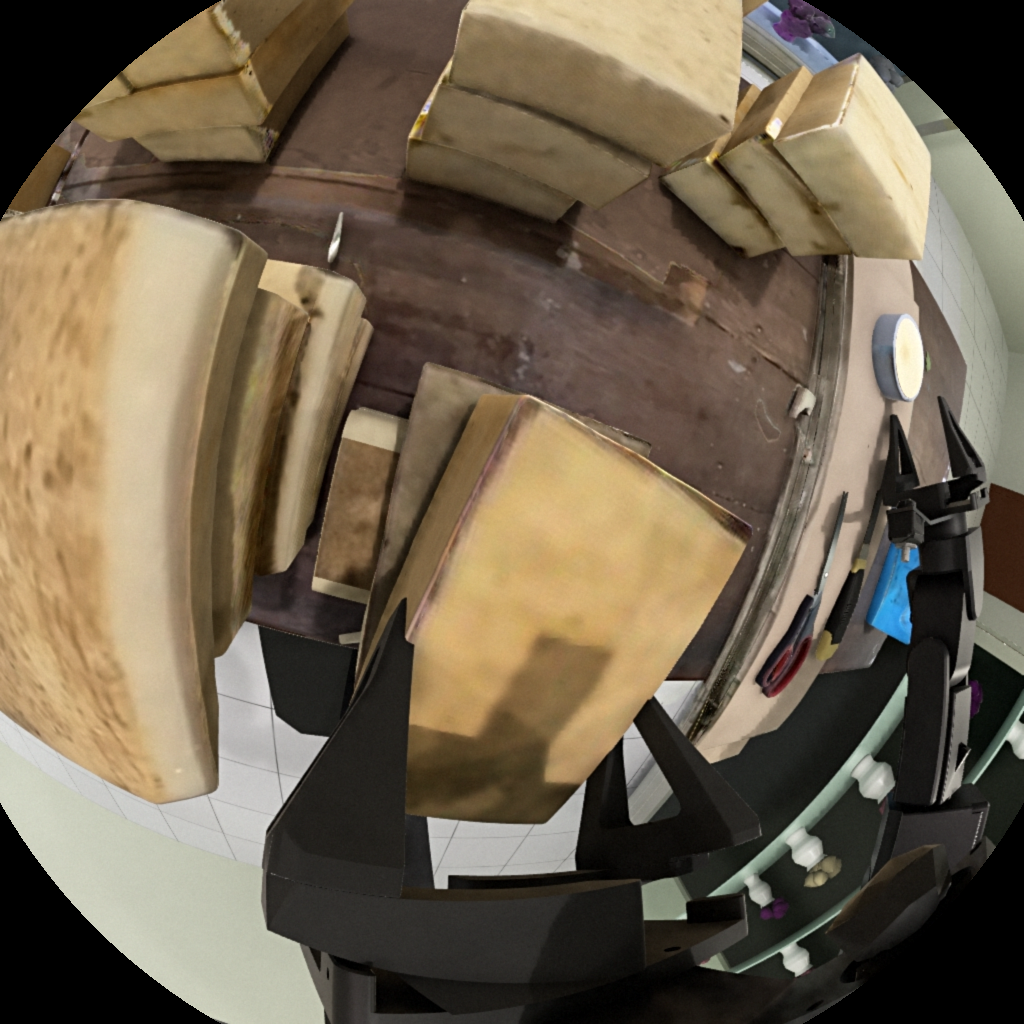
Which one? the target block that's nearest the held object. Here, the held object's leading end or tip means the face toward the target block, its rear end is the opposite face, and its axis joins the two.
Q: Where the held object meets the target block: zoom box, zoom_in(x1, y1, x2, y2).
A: zoom_in(170, 280, 790, 900)
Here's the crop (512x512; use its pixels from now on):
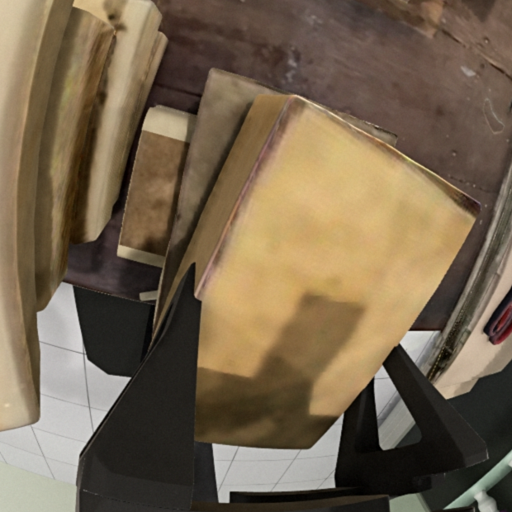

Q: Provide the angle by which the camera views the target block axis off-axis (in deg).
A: 29

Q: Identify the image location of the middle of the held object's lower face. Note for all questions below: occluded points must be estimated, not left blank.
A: (275, 272)

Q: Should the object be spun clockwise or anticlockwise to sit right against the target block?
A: anticlockwise

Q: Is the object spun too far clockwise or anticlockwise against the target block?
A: clockwise

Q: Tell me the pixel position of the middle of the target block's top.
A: (263, 248)

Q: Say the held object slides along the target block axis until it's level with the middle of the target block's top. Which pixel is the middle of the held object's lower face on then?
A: (270, 259)

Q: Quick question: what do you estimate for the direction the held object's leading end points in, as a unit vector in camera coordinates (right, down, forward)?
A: [-0.25, -0.28, 0.93]

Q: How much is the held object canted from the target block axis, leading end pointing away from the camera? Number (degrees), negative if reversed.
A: 0

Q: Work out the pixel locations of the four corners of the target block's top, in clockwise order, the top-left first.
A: (210, 65), (400, 135), (300, 363), (144, 340)

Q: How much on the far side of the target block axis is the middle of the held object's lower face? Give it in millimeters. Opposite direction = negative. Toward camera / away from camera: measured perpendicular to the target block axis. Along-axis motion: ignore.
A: 7.2

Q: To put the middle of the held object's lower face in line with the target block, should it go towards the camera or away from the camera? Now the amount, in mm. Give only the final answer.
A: 7.2 mm towards

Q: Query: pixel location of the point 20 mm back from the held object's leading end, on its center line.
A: (286, 295)

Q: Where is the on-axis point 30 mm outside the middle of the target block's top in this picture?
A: (274, 281)
